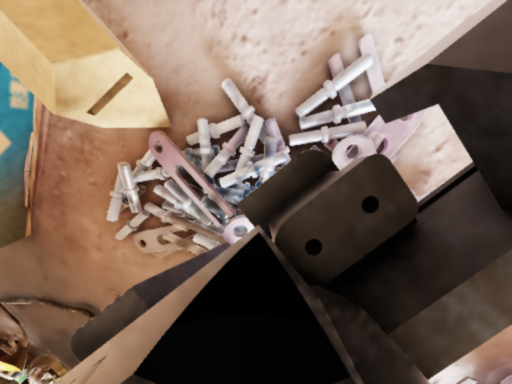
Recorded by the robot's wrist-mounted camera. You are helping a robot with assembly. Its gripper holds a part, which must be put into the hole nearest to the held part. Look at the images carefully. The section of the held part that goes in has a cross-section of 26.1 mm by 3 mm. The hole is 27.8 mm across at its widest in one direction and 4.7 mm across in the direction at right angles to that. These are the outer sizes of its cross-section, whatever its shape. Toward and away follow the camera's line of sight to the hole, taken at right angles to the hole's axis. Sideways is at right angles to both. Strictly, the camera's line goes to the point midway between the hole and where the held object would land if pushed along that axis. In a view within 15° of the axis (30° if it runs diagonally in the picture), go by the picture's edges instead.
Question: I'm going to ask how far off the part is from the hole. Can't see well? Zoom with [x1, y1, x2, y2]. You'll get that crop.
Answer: [70, 40, 360, 330]
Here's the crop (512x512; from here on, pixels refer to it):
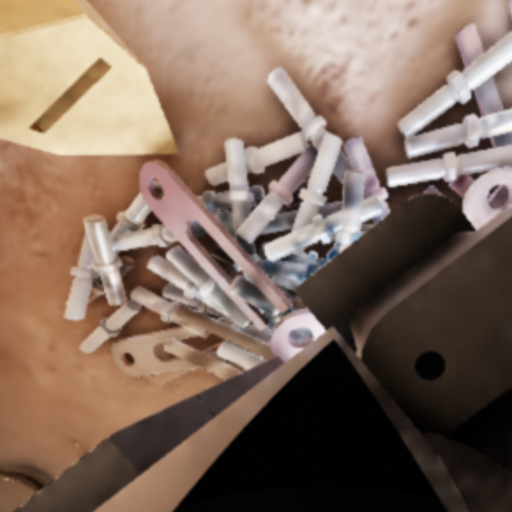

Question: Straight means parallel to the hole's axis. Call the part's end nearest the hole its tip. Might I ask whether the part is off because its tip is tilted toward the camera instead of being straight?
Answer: Yes

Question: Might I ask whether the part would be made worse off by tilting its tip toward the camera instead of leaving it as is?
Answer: Yes

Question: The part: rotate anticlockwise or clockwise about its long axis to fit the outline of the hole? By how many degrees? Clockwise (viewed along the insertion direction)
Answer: clockwise, 9°

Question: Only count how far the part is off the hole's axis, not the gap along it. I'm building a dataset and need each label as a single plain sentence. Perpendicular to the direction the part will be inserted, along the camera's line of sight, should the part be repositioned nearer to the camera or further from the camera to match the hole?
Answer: It should be repositioned nearer to the camera.

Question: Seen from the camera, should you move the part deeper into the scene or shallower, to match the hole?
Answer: Shallower

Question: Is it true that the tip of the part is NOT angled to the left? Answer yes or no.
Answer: no

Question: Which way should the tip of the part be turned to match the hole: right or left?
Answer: Right
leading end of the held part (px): (283, 318)
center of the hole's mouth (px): (71, 97)
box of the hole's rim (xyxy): [27, 56, 112, 133]
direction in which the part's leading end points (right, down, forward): [-0.61, -0.70, -0.38]
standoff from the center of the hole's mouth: 88.4 mm
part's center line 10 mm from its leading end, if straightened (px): (301, 338)
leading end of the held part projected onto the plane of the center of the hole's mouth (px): (99, 121)
